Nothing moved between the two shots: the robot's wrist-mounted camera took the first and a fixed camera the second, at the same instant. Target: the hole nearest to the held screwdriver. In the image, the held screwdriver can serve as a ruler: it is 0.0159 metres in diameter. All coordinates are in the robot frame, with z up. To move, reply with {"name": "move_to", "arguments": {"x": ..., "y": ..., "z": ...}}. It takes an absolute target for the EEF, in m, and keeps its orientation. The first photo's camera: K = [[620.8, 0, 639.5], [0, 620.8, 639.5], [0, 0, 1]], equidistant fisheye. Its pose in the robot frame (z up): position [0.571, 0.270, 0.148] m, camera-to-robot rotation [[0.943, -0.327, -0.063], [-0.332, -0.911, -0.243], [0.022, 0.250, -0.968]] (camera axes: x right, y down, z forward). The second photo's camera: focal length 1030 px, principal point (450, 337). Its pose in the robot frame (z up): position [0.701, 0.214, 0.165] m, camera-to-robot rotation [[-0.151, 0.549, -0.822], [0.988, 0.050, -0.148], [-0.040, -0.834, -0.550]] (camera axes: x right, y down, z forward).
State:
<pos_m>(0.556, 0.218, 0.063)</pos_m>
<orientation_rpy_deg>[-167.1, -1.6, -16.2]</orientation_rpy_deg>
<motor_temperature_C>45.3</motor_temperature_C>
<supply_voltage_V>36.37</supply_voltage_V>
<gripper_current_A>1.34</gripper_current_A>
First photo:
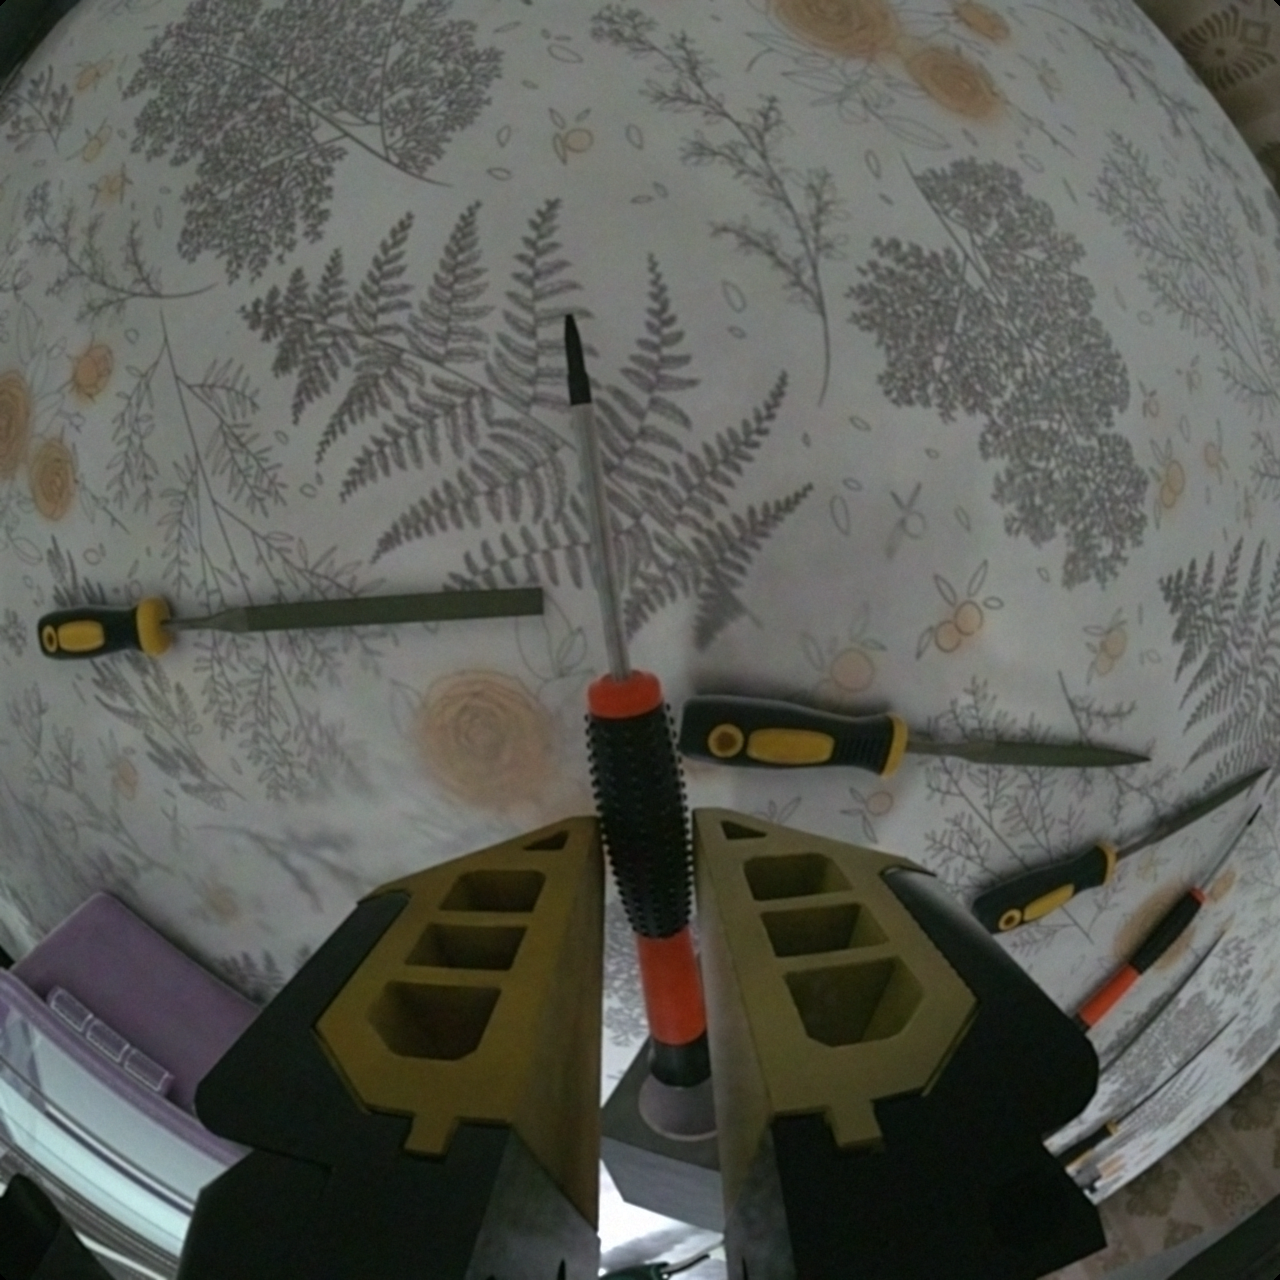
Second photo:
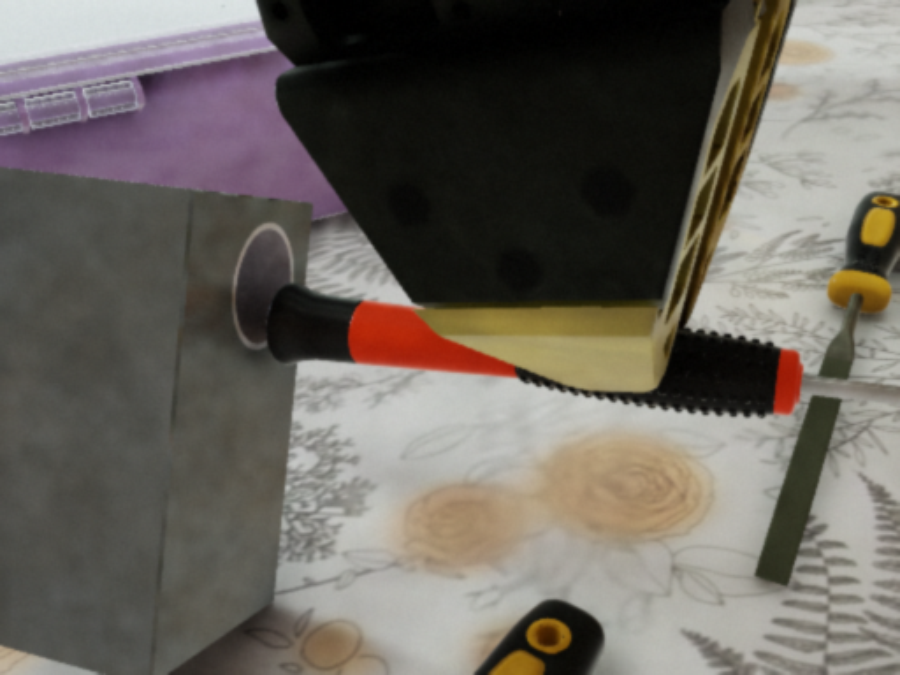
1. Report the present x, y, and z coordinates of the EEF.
(0.556, 0.218, 0.063)
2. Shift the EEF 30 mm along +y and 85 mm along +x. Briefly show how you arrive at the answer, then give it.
Now at (0.556, 0.218, 0.063)
Move by (0.085, 0.030, 0.000)
x: 0.556 + 0.085 = 0.641
y: 0.218 + 0.030 = 0.248
z: 0.063 + 0.000 = 0.063
=> {"name": "move_to", "arguments": {"x": 0.641, "y": 0.248, "z": 0.063}}
